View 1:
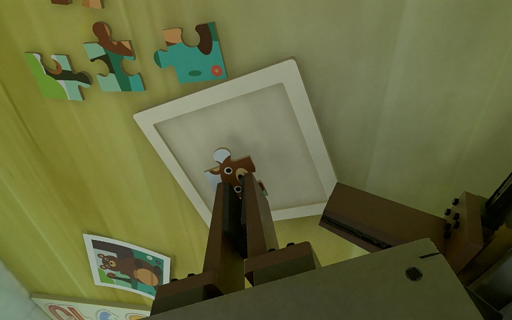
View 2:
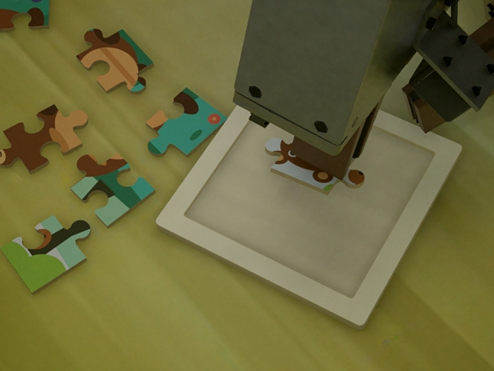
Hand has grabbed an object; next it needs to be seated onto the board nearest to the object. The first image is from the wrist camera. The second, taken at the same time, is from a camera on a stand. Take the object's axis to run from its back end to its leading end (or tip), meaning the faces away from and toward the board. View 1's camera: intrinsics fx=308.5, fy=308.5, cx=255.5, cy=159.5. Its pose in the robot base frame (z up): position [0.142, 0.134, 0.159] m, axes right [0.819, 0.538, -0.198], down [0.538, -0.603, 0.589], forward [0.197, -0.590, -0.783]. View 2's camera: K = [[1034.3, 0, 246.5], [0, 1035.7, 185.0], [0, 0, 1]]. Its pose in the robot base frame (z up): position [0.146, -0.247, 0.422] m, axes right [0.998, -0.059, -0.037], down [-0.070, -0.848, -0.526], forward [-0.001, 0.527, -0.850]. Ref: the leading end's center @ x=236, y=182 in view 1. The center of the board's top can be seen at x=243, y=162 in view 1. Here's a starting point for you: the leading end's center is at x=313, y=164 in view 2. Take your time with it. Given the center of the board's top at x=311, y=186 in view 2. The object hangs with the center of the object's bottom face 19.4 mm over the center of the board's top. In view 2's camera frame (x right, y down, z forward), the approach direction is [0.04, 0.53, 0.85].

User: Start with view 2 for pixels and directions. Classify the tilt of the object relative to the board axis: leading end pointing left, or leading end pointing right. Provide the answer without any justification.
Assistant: Left
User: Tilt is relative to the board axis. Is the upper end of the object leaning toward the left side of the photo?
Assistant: No
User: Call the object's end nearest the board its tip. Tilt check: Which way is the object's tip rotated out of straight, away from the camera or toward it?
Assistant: The tip is rotated 14° toward the camera.
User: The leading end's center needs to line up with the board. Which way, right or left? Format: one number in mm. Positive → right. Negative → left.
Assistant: -0.9
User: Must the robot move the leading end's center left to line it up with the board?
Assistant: Yes
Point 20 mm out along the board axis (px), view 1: x=235, y=181
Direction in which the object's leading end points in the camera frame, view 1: [0.00, -0.46, 0.89]
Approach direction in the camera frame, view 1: [0.20, -0.59, 0.78]
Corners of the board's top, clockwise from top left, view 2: x=275, y=84, x=436, y=155, x=352, y=301, x=182, y=218
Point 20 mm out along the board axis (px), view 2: x=311, y=163
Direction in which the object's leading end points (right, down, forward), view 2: [-0.03, 0.72, 0.69]
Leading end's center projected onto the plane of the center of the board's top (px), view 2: x=313, y=186
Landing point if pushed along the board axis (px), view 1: x=244, y=163
